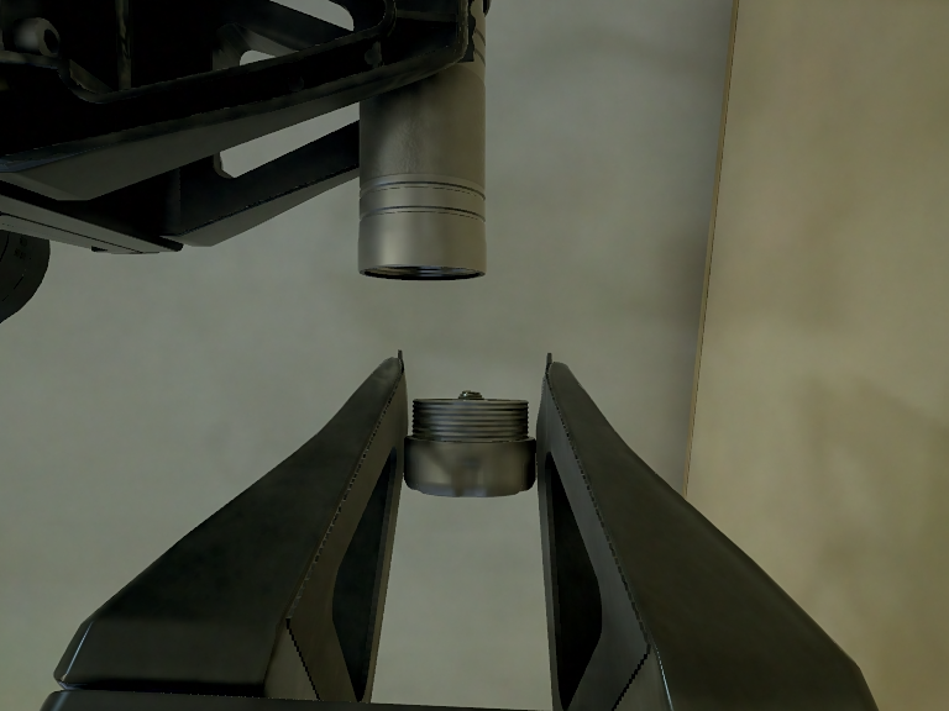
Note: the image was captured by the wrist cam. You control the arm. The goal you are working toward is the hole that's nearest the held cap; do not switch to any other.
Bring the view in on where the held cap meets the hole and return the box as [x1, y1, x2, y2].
[270, 90, 700, 520]
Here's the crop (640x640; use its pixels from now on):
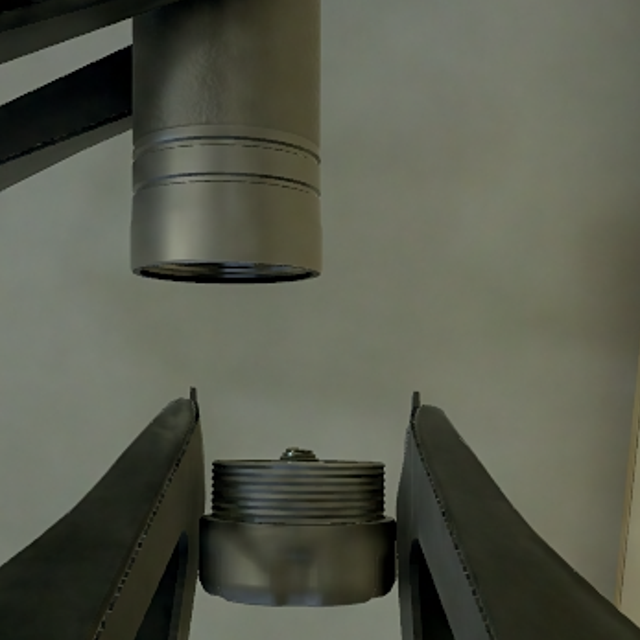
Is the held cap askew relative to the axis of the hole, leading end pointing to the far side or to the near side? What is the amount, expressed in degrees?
far side, 5°
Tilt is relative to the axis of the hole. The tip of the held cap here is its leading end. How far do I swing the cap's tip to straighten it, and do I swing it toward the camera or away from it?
5°, toward the camera
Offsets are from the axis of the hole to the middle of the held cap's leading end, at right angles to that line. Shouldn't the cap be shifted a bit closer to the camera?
No
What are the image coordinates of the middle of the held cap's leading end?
(298, 447)
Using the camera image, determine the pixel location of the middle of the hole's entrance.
(227, 274)
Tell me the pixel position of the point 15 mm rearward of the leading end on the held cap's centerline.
(297, 558)
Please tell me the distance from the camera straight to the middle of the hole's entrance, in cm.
12.2 cm
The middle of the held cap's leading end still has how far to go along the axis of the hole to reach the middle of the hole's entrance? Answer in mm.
23.9 mm
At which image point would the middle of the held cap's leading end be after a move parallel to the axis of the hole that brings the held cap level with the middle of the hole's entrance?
(299, 271)
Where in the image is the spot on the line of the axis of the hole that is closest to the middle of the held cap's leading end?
(227, 445)
